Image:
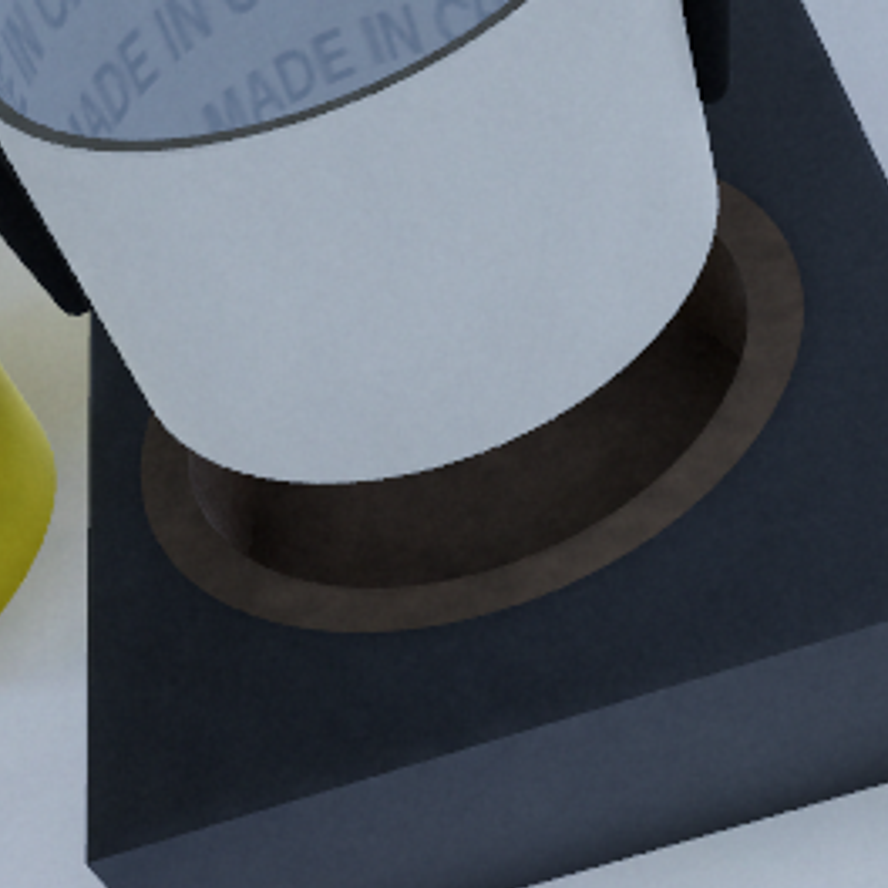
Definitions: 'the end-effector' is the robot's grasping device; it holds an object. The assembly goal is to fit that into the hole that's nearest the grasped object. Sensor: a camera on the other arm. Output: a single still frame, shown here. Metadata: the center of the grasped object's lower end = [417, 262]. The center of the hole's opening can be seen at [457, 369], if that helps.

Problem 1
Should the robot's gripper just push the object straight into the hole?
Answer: Yes. It's lined up and straight, so push it straight in.

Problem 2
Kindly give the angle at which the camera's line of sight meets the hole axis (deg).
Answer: 54

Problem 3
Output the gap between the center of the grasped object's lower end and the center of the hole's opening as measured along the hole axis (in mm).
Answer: 17

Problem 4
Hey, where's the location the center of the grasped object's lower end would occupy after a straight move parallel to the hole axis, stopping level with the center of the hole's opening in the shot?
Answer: [457, 366]
